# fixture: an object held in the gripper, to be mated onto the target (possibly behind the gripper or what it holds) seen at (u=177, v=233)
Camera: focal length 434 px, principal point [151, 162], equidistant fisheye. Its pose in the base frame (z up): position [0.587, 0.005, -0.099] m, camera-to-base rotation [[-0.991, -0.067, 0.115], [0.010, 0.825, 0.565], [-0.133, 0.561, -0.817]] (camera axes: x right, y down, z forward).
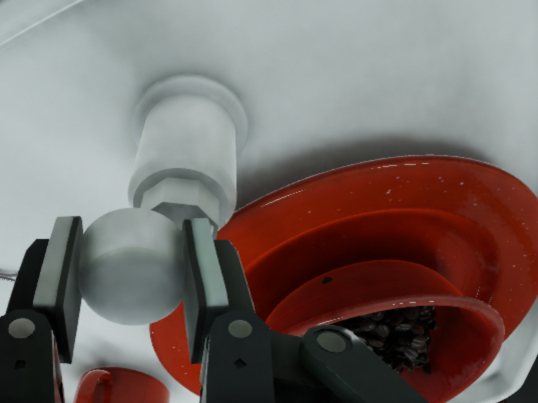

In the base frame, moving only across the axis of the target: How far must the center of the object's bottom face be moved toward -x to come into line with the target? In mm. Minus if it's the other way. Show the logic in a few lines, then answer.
Move to the right ≈ 11.9 mm, along [-0.99, 0.13, 0.00]
Move away from the viewer ≈ -1.3 mm, along [0.13, 0.99, 0.00]
x: 11.9 × -0.99 + -1.3 × 0.13 = -12.0 mm
=> 12.0
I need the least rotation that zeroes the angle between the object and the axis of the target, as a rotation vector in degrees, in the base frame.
[-13, 9, 0]
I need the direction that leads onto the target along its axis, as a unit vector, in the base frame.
[0.00, 0.00, -1.00]
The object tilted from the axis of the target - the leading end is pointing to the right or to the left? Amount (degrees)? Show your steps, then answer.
Leading end at [133, 255]
10 mm back along its center line: [133, 275]
If it were straight, that would be at [127, 281]
The difference has a component of 4.8 px to the right
At about 3.62 px/mm, that's 4.8 / 3.62 = 1.3 mm
Its tail end leans asin(1.3 / 10) = 7° that way, so its leading end points to the left
=> Left, 7 degrees
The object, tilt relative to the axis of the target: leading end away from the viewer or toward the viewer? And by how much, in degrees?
Away, 14 degrees
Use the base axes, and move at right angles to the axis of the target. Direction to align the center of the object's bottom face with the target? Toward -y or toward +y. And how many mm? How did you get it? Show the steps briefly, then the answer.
Move to the right ≈ 11.9 mm, along [-0.99, 0.13, 0.00]
Move away from the viewer ≈ -1.3 mm, along [0.13, 0.99, 0.00]
y: 11.9 × 0.13 + -1.3 × 0.99 = 0.3 mm
=> +y, 0.3 mm
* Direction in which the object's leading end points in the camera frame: [-0.03, -0.36, 0.93]
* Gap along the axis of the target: 11.1 mm
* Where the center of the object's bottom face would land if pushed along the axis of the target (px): [139, 230]
